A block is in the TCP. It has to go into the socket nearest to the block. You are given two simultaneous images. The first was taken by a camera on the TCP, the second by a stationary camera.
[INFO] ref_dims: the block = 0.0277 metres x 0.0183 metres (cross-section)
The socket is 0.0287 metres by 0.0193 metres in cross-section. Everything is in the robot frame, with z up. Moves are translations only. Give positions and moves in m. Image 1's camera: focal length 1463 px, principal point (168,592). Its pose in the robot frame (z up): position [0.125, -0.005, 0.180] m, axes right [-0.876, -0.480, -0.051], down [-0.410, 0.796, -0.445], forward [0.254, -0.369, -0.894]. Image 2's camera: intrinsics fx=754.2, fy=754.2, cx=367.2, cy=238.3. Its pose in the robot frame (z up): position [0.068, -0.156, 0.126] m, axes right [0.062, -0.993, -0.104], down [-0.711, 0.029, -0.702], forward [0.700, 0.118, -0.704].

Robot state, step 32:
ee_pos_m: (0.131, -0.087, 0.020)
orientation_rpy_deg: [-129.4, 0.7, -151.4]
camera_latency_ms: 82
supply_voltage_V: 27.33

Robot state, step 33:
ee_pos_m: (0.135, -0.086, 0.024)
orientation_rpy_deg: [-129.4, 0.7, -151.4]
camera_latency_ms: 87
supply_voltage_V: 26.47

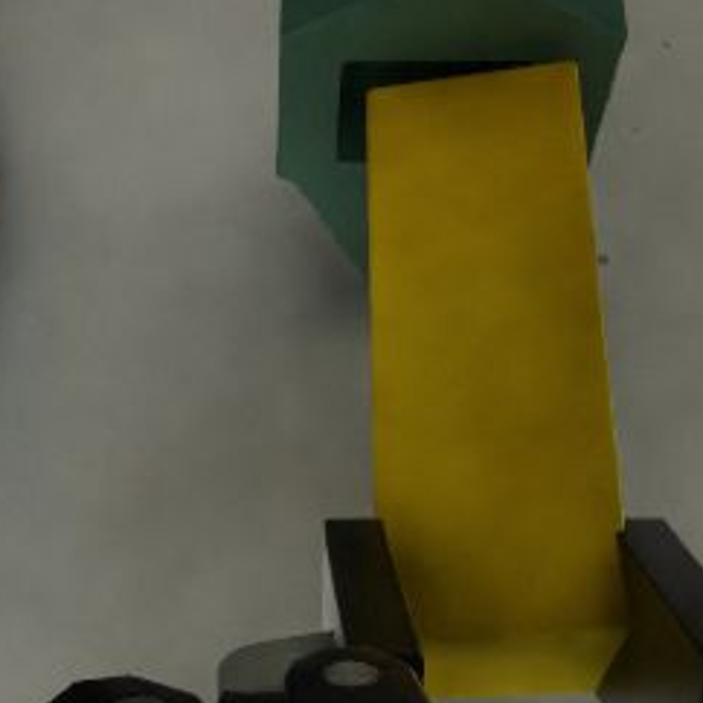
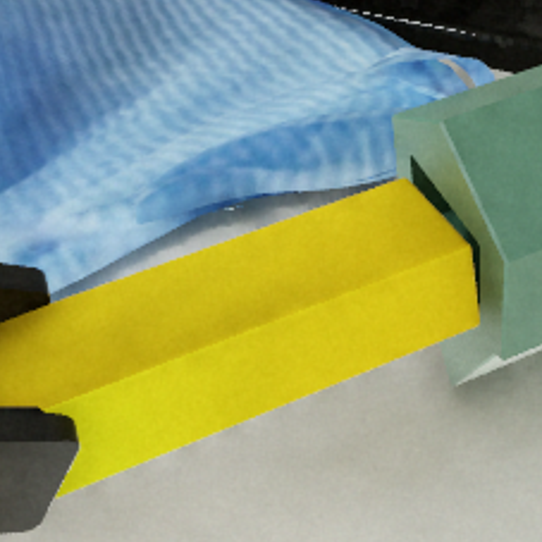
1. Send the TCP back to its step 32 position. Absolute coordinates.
(0.131, -0.087, 0.020)

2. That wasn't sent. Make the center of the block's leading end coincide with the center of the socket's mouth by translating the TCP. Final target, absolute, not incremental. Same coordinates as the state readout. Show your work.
Now at (0.135, -0.086, 0.024)
Move by (0.005, 0.000, -0.001)
x: 0.135 + 0.005 = 0.140
y: -0.086 + 0.000 = -0.086
z: 0.024 - 0.001 = 0.023
Final answer: (0.140, -0.086, 0.023)
